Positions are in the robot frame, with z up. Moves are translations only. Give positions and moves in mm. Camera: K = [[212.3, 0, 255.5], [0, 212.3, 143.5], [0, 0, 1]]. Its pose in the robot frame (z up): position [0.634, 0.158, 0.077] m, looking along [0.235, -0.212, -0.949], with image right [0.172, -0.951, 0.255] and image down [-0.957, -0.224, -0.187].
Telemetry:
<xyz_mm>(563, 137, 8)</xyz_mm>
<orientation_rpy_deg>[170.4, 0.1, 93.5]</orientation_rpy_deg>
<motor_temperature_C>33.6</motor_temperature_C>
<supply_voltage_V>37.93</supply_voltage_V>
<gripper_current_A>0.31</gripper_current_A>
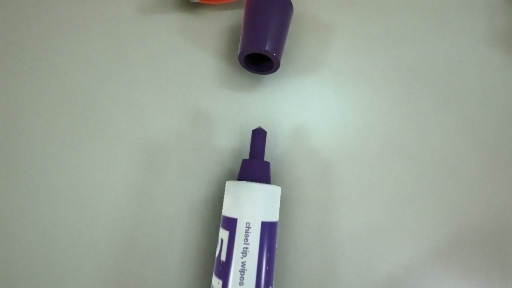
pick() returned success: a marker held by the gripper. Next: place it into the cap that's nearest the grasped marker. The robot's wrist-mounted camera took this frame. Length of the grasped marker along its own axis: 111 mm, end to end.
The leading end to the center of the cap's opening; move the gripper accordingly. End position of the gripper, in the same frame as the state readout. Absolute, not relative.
(587, 141, 6)
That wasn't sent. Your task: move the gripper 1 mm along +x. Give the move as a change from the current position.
(1, 0, 0)
